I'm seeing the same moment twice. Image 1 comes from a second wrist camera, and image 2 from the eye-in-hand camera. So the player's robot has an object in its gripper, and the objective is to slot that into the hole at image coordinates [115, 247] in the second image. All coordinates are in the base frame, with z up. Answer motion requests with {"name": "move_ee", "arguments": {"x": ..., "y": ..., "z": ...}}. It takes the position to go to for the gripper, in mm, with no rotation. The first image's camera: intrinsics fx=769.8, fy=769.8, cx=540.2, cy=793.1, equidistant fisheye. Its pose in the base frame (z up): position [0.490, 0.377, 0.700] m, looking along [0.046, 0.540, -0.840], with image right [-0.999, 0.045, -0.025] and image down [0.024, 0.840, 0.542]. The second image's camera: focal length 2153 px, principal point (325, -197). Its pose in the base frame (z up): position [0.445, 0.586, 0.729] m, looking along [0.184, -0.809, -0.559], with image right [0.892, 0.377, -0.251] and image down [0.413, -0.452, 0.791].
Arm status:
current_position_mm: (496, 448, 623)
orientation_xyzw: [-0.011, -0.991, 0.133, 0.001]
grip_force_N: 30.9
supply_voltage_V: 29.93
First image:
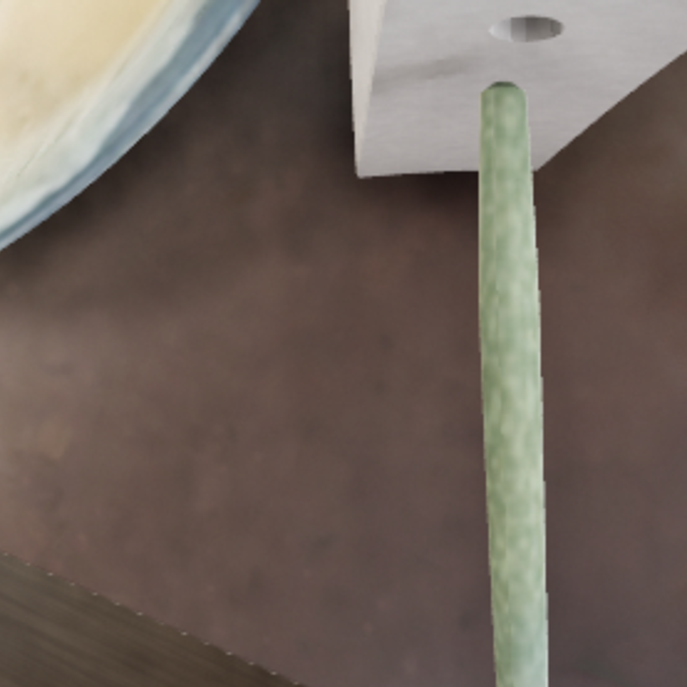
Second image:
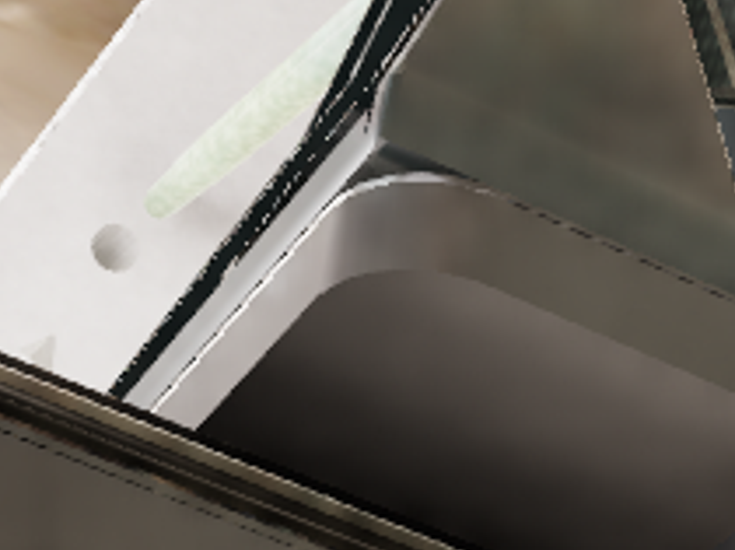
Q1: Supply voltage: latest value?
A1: 29.93 V
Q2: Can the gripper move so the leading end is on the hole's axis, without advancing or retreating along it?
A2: {"name": "move_ee", "arguments": {"x": 494, "y": 448, "z": 629}}
